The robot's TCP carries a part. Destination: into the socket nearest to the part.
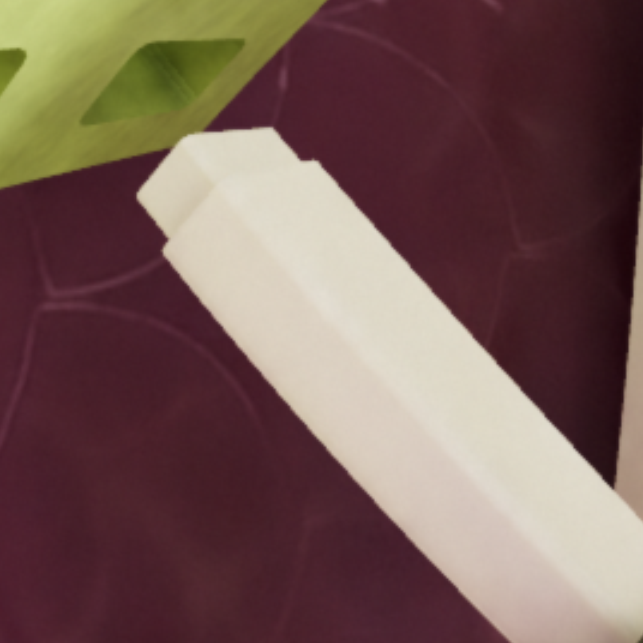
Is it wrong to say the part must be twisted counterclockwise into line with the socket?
No

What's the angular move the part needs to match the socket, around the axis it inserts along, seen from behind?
2.1 degrees counterclockwise

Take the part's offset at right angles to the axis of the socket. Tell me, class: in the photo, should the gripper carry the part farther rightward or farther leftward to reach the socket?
It should carry it farther rightward.

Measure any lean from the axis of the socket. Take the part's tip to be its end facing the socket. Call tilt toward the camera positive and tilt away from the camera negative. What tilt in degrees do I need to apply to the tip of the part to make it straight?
+4.1°

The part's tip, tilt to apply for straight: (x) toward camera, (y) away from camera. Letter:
x
